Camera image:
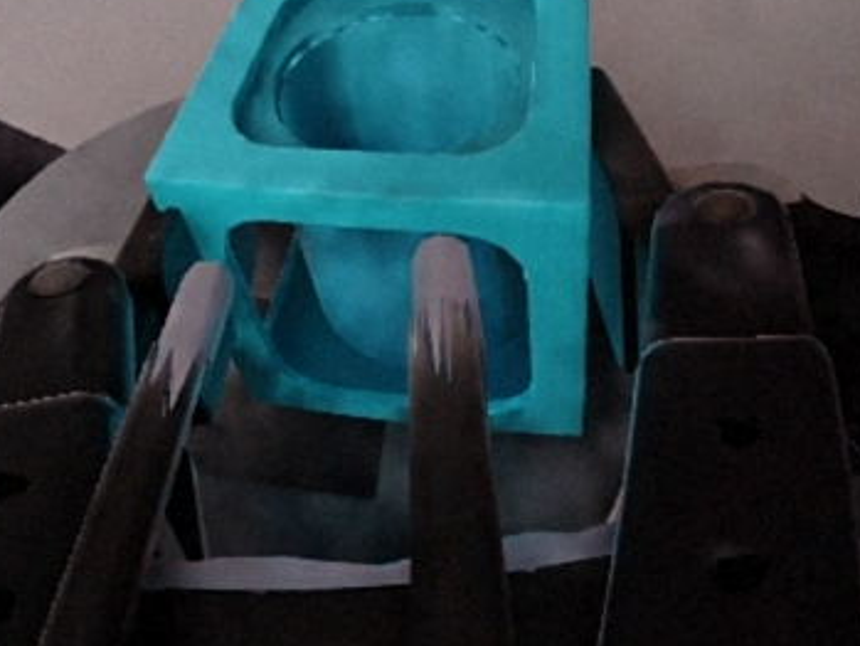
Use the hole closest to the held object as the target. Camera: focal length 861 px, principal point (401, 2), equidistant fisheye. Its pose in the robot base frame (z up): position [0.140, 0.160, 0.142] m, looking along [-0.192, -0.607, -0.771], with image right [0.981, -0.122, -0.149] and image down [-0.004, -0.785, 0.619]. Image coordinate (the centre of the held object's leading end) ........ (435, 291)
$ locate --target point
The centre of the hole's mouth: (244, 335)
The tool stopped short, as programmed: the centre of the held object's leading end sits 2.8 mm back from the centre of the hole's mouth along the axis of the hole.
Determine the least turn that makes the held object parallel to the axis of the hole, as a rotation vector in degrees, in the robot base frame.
[4, 0, -2]
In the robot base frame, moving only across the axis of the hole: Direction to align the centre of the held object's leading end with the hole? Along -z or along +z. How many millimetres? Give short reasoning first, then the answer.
Move right ≈ -29.0 mm, along [0.89, 0.00, -0.46]
Move to the far side ≈ 5.0 mm, along [-0.46, 0.00, -0.89]
z: -29.0 × -0.46 + 5.0 × -0.89 = 8.9 mm
=> +z, 8.9 mm
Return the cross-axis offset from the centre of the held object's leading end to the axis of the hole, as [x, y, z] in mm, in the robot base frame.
[-28.1, 0.0, 8.8]
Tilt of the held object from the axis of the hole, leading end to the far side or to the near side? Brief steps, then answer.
If it were straight, the held object would be seen about 33° from end-on
It's seen about 38° from end-on
Its back end leans 38 - 33 = 5° to the far side, so its leading end points to the near side
=> Near side
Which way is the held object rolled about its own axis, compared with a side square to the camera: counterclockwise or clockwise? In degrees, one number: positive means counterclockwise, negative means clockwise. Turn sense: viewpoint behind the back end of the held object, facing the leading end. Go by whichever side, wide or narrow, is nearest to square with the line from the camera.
-17
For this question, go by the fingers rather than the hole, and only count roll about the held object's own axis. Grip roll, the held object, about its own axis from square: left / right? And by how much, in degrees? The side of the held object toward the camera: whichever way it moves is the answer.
Left, 12°
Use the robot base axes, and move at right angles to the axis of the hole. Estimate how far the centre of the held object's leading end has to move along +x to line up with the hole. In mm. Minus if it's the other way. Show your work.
Move right ≈ -29.0 mm, along [0.89, 0.00, -0.46]
Move to the far side ≈ 5.0 mm, along [-0.46, 0.00, -0.89]
x: -29.0 × 0.89 + 5.0 × -0.46 = -28.1 mm
=> -28.1
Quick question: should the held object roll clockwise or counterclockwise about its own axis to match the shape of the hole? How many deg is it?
Counterclockwise, 3°
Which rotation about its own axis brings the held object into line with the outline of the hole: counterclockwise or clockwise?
Counterclockwise
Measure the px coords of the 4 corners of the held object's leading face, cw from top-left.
(325, 177), (590, 181), (582, 437), (249, 411)
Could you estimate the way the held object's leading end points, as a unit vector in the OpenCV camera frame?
[0.14, 0.83, 0.54]
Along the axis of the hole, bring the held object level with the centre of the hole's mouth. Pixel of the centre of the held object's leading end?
(437, 302)
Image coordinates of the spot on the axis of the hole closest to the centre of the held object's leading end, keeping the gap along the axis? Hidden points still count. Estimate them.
(239, 326)
